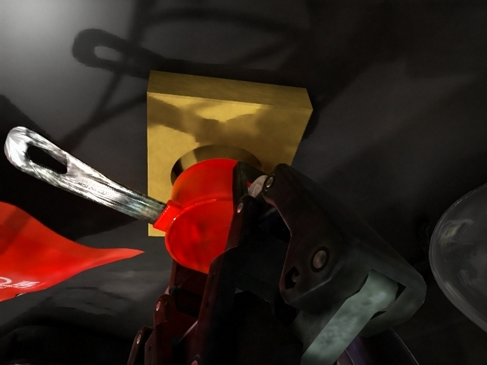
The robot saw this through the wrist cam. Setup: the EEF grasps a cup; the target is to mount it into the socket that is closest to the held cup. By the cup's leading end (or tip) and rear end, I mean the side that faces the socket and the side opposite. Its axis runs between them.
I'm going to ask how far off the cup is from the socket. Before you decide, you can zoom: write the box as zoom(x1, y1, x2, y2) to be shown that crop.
zoom(140, 130, 320, 310)
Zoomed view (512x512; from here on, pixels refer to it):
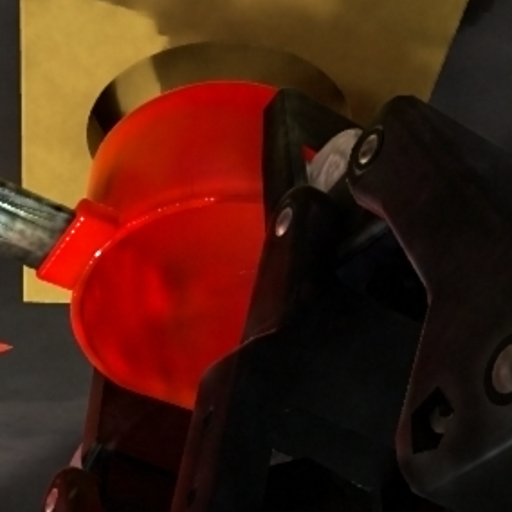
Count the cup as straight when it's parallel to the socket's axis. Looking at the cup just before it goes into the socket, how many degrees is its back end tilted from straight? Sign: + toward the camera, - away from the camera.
+10°
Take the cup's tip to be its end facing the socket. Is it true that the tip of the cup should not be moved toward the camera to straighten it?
No
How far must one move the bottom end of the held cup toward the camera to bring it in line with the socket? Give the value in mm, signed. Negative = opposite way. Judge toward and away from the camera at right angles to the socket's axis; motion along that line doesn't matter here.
+0.2
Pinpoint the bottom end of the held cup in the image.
[223, 182]
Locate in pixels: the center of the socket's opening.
[221, 138]
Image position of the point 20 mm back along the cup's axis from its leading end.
[227, 255]
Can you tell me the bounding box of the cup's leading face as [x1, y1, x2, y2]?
[93, 76, 350, 273]
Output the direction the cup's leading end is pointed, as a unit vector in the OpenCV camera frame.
[-0.09, -0.62, 0.78]
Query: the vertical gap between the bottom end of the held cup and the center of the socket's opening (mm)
11.2
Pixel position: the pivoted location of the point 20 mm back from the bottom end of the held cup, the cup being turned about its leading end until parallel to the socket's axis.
[228, 268]
